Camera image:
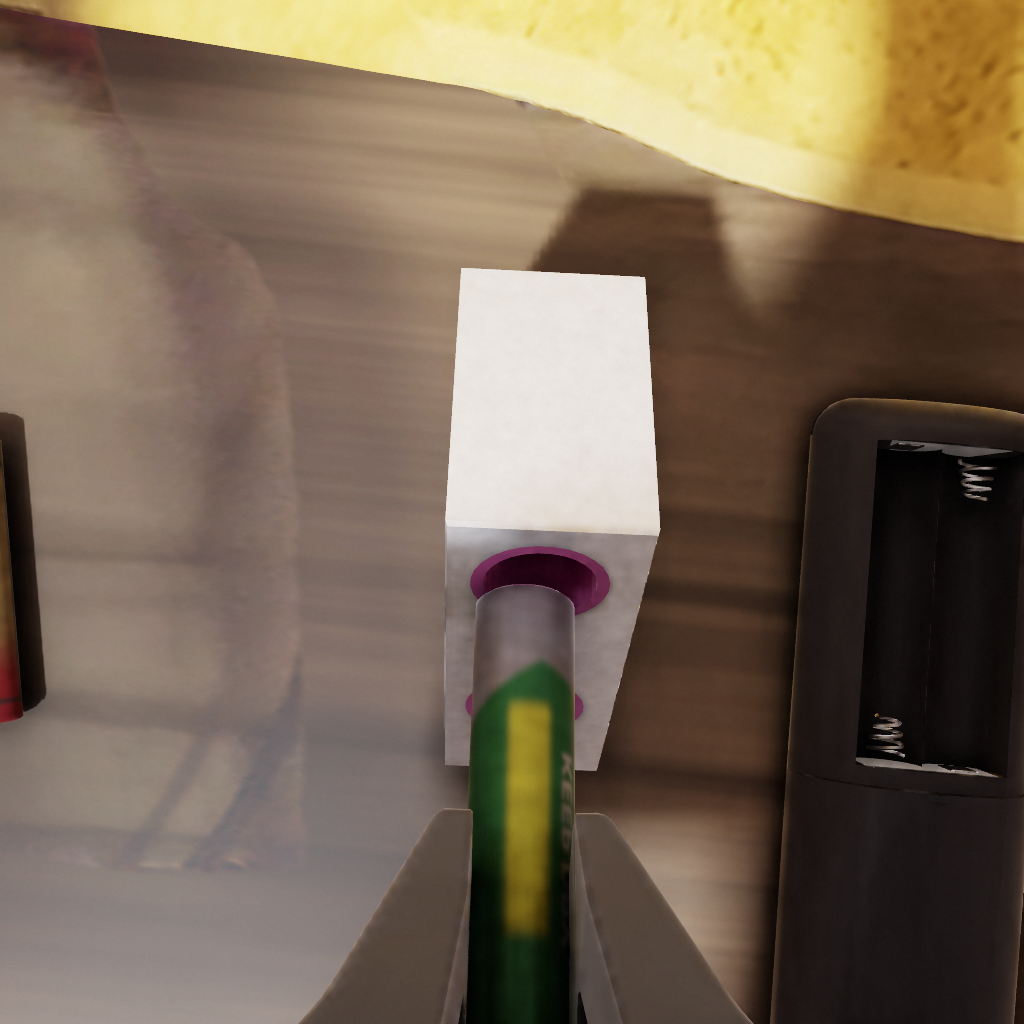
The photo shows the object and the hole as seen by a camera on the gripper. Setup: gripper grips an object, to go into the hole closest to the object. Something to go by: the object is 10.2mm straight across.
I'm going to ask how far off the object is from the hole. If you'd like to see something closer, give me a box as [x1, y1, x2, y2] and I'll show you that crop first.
[200, 474, 750, 1024]
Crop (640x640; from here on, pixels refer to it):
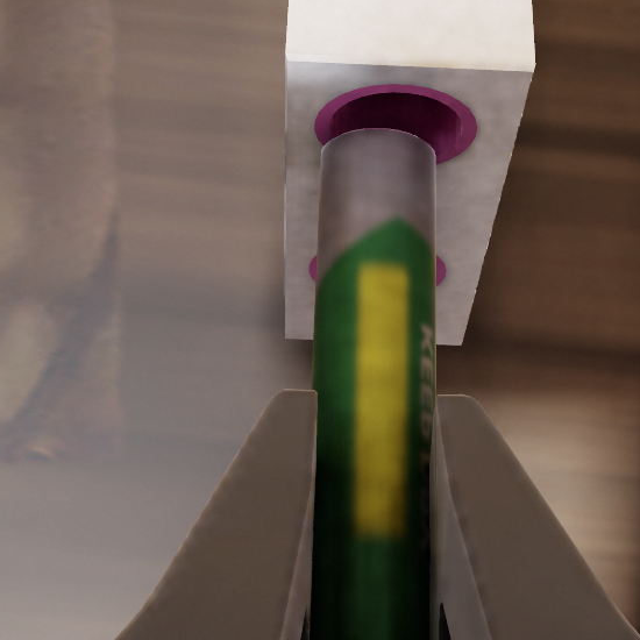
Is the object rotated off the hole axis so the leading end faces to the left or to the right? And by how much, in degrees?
0.2° right
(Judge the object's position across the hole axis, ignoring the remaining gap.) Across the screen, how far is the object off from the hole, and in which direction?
1.5 mm to the left
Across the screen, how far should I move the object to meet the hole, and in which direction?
1.5 mm to the right
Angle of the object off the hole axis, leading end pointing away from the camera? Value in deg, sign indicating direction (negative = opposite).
-5.2
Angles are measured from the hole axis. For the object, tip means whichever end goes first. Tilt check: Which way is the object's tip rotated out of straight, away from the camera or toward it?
The tip is rotated 5.2° toward the camera.
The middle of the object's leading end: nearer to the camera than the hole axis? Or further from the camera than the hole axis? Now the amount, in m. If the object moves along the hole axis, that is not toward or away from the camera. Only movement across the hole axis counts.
0.0023 m further
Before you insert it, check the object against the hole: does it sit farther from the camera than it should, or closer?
Farther
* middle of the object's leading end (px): (378, 149)
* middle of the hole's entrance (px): (395, 129)
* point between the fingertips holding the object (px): (373, 453)
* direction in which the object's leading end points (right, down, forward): [0.02, -0.87, 0.50]
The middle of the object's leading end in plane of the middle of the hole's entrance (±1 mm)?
yes
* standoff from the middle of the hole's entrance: 0.0008 m
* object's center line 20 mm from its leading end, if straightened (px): (374, 360)
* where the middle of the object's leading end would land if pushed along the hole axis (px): (378, 142)
